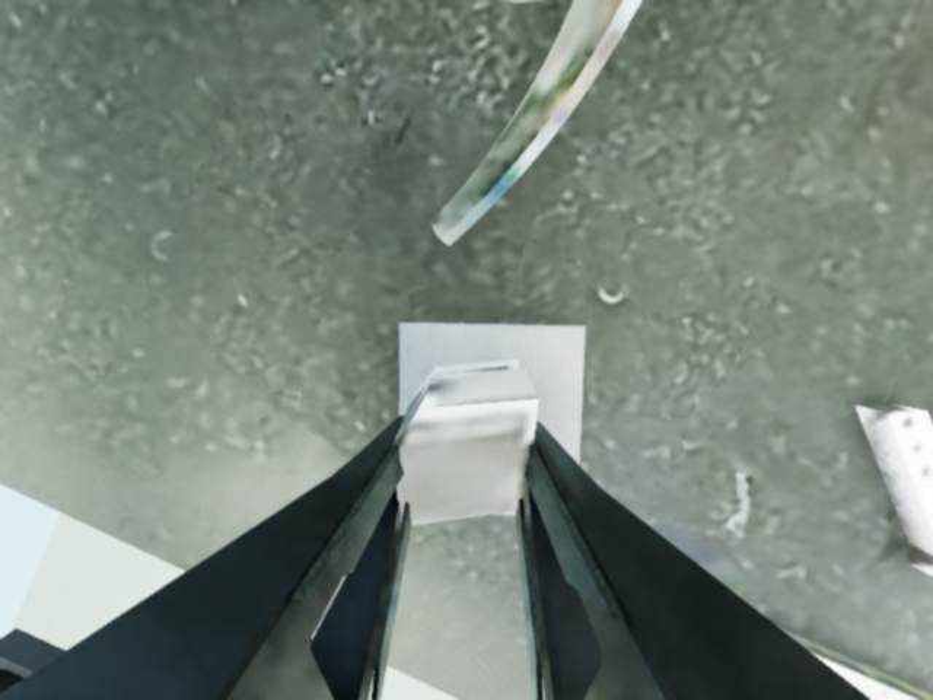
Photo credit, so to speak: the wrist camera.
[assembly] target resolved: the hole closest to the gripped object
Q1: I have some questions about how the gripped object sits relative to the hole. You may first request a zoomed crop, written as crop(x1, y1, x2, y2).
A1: crop(340, 330, 610, 600)
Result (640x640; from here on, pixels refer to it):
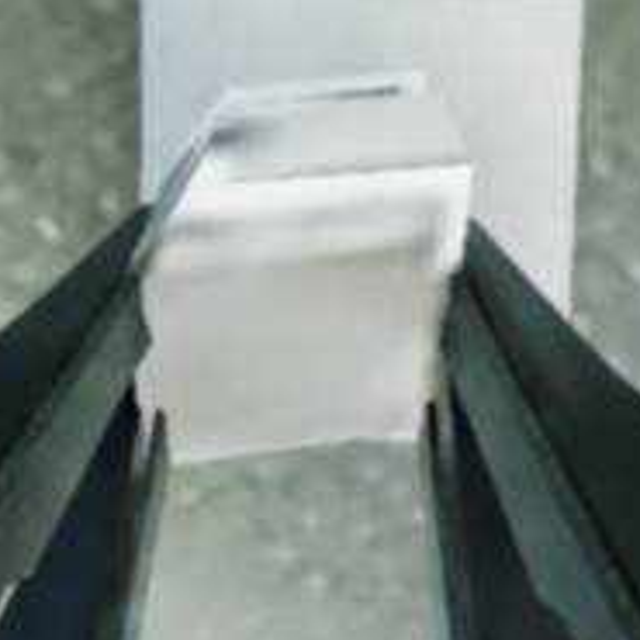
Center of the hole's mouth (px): (297, 213)
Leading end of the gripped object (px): (296, 240)
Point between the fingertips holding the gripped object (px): (297, 256)
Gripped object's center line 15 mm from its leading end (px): (293, 313)
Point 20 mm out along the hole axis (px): (295, 253)
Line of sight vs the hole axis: 16°
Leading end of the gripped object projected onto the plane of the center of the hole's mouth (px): (299, 179)

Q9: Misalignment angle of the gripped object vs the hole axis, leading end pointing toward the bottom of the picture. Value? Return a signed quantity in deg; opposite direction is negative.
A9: -12

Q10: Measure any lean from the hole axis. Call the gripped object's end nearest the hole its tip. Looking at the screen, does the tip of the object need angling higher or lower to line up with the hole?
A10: Lower

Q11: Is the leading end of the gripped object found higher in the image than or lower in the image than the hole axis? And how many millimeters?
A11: Higher, 6 mm

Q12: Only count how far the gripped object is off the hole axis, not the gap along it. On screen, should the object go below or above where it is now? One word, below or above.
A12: below
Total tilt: 12°
